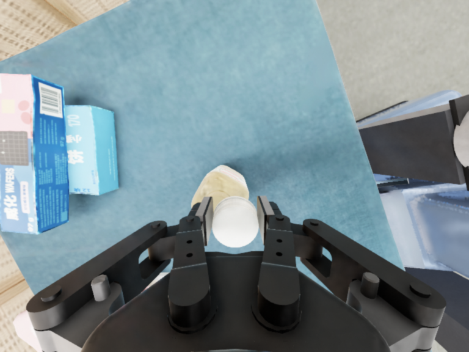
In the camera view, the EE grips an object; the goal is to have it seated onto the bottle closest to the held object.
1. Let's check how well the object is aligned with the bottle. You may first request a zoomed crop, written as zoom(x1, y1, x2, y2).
zoom(150, 160, 290, 300)
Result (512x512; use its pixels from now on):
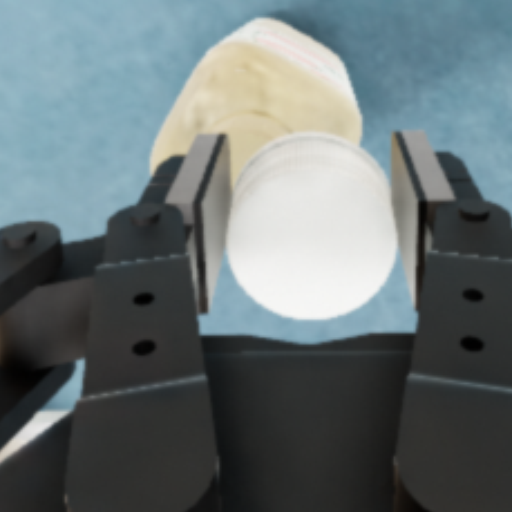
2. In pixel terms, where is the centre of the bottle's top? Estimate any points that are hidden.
[241, 188]
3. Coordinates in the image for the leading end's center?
[311, 206]
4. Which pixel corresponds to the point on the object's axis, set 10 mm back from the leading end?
[311, 227]
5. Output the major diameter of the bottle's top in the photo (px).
125
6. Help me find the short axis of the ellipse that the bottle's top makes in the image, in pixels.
120
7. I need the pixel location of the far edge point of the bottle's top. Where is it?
[231, 248]
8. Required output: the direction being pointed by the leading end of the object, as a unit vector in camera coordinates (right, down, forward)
[0.00, -0.25, 0.97]
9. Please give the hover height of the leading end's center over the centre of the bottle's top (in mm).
14.7
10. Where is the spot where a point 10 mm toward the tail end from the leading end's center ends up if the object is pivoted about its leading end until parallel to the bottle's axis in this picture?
[311, 221]
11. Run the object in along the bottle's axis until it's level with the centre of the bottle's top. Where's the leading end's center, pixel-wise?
[311, 188]
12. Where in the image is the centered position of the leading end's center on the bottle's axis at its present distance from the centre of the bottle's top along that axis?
[235, 206]
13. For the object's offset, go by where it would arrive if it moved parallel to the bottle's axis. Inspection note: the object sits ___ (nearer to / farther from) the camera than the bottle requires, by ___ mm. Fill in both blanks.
Nearer to, 3.3 mm
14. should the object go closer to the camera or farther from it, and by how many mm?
farther from the camera, 3.3 mm
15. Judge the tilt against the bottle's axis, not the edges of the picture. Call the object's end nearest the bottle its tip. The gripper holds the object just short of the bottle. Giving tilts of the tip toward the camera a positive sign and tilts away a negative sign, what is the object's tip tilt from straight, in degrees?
+8.1°
